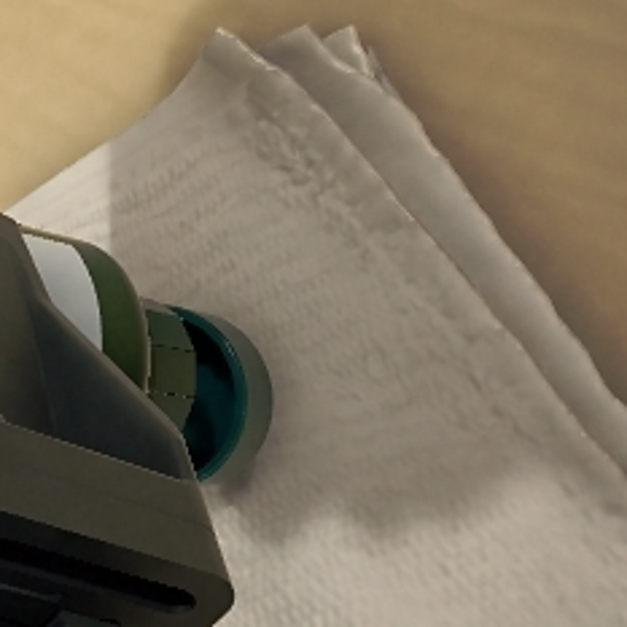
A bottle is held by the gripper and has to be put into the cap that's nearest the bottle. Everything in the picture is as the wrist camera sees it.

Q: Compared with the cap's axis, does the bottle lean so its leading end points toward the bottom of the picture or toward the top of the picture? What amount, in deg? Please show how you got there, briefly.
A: Leading end at [137, 380]
10 mm back along its center line: [98, 374]
If it were straight, that would be at [113, 378]
The difference has a component of 3.7 px toward the top of the picture
At about 5.14 px/mm, that's 3.7 / 5.14 = 0.7 mm
Its rear end leans asin(0.7 / 10) = 4° that way, so its leading end points toward the bottom of the picture
Answer: 4° down

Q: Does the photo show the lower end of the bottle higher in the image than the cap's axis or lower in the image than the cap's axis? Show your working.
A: Leading end at [137, 380], cap at [156, 396]
Gap along the axis ≈ 8.8 mm
Pushed straight in, it lands at [157, 381]
Its miss has a component of 14.6 px toward the top of the picture
Scale that way ≈ 4.81 px/mm
Offset = 14.6 / 4.81 = 3.0 mm
Answer: Higher

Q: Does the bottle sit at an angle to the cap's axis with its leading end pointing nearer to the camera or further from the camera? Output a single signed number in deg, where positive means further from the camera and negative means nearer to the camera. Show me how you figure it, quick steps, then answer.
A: Leading end at [137, 380]
10 mm back along its center line: [98, 374]
If it were straight, that would be at [113, 378]
The difference has a component of 16.4 px further from the camera
At about 4.51 px/mm, that's 16.4 / 4.51 = 3.6 mm
Its rear end leans asin(3.6 / 10) = 21° that way, so its leading end points nearer to the camera
Answer: -21
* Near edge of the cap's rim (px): [237, 401]
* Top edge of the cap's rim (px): [158, 313]
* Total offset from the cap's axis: 3.0 mm
